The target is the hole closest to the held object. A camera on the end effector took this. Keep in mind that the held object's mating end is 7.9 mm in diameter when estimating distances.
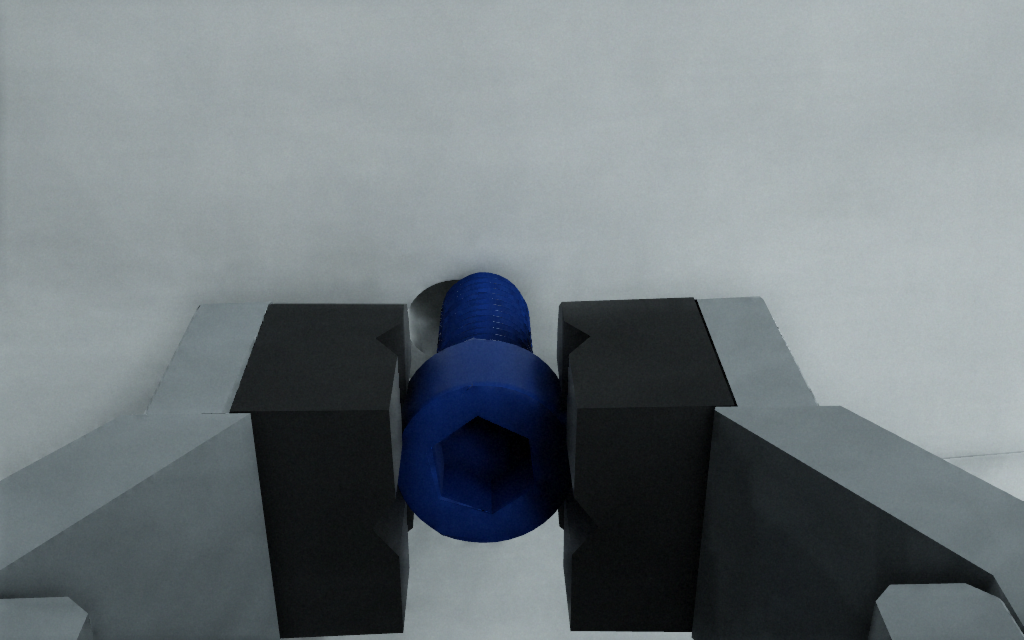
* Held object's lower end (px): (484, 313)
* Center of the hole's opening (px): (454, 321)
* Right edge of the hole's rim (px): (502, 313)
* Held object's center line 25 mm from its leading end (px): (484, 447)
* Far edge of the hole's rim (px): (461, 359)
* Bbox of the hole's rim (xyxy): [407, 281, 502, 360]
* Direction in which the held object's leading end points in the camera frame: [-0.02, -0.38, 0.93]
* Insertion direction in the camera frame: [-0.13, -0.57, 0.81]
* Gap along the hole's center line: 1 mm
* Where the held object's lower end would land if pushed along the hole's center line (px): (483, 305)
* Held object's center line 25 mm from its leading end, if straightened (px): (522, 508)
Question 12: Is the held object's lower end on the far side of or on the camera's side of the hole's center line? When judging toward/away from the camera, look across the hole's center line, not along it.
Camera's side
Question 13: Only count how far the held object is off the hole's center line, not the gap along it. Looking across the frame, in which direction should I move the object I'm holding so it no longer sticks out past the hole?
To the left.
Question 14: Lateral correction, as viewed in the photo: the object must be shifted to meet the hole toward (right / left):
Left
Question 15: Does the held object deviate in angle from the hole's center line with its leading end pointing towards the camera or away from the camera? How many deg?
Away, 13°
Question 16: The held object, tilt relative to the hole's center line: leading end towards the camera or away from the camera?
Away
